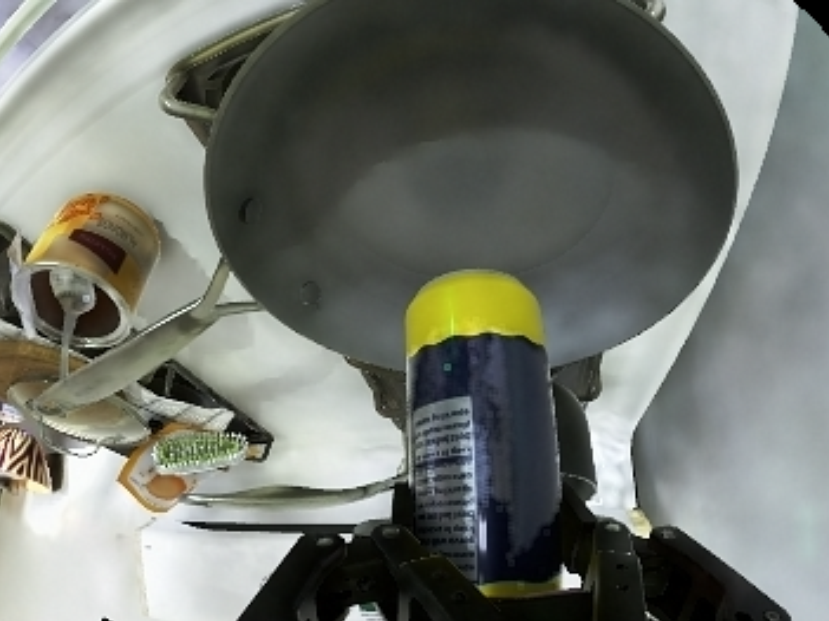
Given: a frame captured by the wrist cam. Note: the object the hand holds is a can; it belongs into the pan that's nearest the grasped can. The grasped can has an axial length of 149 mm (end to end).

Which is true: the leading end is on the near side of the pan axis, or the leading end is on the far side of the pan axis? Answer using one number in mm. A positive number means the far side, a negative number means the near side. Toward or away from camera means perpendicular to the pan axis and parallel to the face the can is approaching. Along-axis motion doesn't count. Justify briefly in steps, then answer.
Leading end at (471, 299), pan at (485, 243)
Gap along the axis ≈ 3.7 mm
Pushed straight in, it lands at (470, 293)
Its miss has a component of 48.4 px to the far side
Scale that way ≈ 1.7 px/mm
Offset = 48.4 / 1.7 = 28.5 mm
So: 28.5
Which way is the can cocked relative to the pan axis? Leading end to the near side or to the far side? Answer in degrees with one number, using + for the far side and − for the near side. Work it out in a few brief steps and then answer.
Leading end at (471, 299)
50 mm back along its center line: (481, 412)
If it were straight, that would be at (480, 404)
The difference has a component of 10.0 px to the far side
At about 1.16 px/mm, that's 10.0 / 1.16 = 8.6 mm
Its rear end leans asin(8.6 / 50) = 10° that way, so its leading end points to the near side
So: -10
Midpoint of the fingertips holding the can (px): (477, 503)
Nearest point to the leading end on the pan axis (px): (486, 249)
